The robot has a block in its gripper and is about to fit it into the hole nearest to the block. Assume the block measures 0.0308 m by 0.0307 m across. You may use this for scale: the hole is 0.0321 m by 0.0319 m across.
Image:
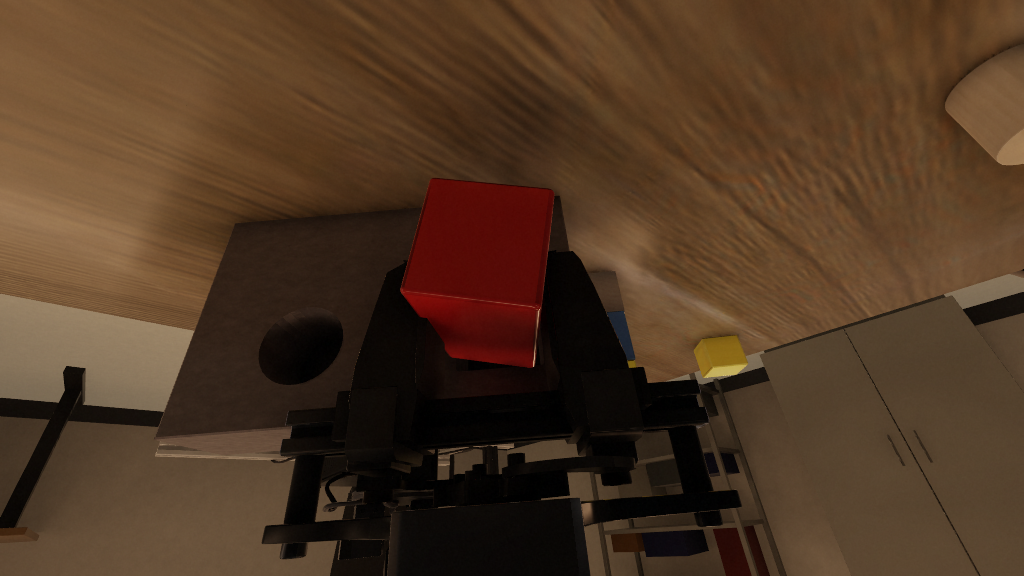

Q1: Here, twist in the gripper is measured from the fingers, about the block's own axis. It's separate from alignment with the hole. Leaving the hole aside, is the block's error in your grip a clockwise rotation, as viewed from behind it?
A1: Yes
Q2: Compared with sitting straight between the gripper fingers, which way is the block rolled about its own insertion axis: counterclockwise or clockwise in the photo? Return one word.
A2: clockwise
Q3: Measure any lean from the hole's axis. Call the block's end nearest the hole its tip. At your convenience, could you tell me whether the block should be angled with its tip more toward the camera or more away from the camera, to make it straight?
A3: Toward
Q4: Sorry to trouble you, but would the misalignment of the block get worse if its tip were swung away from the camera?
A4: Yes
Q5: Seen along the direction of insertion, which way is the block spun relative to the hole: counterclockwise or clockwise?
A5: It's spun clockwise.
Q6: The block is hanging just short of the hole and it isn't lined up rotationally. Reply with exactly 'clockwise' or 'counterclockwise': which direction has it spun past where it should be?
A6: clockwise
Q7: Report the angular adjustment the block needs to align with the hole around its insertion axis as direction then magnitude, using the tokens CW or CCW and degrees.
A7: CCW 12
